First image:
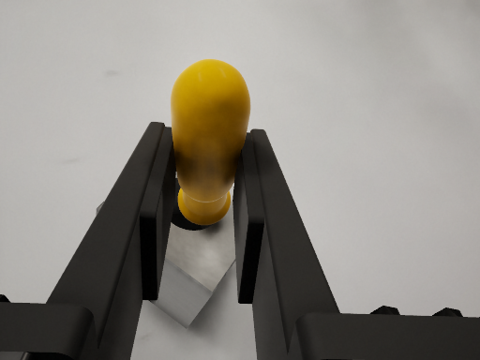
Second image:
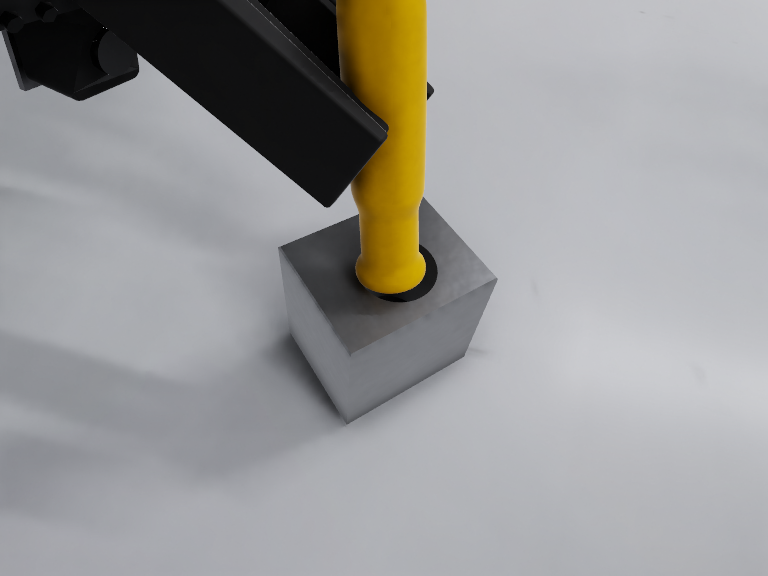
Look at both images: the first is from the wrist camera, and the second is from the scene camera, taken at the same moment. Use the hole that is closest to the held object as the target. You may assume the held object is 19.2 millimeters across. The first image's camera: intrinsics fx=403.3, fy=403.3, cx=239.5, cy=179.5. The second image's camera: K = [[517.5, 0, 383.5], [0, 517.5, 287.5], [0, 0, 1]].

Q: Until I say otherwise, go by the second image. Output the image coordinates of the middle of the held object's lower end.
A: (390, 273)
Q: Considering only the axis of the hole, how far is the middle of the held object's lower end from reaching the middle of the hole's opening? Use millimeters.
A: 2.4 mm
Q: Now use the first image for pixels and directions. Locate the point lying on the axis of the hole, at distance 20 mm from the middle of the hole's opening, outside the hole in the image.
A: (203, 172)
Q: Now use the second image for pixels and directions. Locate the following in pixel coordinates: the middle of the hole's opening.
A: (397, 268)
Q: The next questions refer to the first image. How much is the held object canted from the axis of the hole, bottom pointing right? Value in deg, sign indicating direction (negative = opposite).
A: +7
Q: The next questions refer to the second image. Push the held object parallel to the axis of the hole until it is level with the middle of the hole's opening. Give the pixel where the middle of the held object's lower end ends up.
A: (390, 278)
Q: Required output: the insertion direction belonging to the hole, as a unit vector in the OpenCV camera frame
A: [-0.08, 0.57, 0.82]
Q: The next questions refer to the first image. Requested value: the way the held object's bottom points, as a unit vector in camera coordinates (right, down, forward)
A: [-0.10, 0.37, 0.92]
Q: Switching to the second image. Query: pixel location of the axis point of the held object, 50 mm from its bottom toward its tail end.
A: (384, 92)
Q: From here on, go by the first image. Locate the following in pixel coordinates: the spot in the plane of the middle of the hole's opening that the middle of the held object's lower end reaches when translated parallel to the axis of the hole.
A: (202, 204)
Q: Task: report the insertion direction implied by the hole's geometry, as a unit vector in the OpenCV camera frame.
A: [-0.29, 0.53, 0.80]
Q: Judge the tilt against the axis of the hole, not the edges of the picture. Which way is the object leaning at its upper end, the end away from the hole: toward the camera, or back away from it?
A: Toward the camera
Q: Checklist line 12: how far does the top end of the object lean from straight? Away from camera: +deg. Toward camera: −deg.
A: -15°
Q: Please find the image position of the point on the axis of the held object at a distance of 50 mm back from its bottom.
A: (208, 138)
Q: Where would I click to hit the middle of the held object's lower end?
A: (204, 201)
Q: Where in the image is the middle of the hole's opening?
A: (191, 202)
